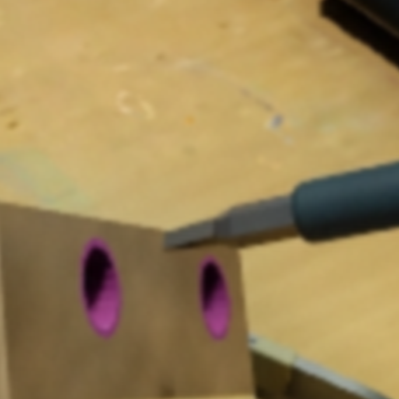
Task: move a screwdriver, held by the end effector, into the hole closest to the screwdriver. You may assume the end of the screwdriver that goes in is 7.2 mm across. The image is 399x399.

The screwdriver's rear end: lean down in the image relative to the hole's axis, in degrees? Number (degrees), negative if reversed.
-2.9

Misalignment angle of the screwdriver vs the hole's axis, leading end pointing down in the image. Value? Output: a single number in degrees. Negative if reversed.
2.9

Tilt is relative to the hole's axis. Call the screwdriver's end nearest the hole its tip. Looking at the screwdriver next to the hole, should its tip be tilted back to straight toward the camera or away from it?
Its tip should be tilted back toward the camera.

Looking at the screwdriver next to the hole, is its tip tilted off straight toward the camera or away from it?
Its tip is tilted off away from the camera.

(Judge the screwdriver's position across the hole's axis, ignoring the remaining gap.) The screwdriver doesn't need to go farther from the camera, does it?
No, it doesn't.

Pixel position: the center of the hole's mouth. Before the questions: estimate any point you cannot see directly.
[101, 287]

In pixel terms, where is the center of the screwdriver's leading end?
[164, 241]

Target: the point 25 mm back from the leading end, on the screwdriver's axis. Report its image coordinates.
[363, 201]

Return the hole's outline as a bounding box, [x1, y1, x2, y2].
[83, 246, 117, 329]

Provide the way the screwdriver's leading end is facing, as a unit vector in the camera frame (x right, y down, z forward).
[-0.90, 0.25, 0.37]

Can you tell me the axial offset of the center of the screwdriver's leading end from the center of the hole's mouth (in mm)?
7.3 mm

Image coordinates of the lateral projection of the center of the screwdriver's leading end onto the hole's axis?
[158, 279]
